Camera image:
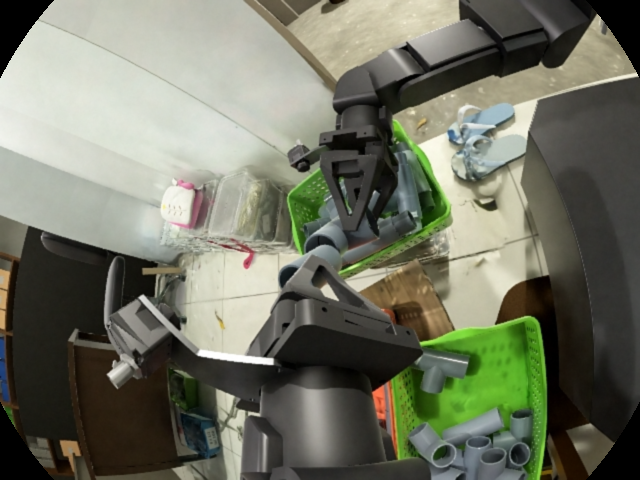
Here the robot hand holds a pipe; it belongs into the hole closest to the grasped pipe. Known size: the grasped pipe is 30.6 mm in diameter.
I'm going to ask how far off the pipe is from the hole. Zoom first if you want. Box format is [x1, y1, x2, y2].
[270, 220, 370, 320]
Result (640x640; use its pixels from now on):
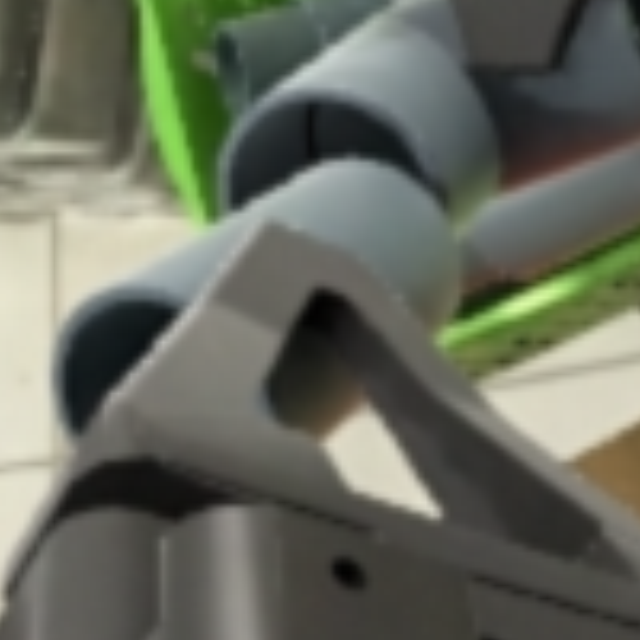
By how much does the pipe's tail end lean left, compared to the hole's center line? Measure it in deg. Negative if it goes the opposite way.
5
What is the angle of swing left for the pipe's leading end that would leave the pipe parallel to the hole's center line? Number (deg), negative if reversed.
5
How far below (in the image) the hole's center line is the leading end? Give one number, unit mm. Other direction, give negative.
2.8
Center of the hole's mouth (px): [329, 203]
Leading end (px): [364, 261]
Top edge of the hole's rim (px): [329, 100]
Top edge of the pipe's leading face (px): [368, 159]
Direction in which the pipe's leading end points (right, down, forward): [0.44, -0.23, 0.87]
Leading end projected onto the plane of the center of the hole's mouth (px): [392, 229]
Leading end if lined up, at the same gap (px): [298, 233]
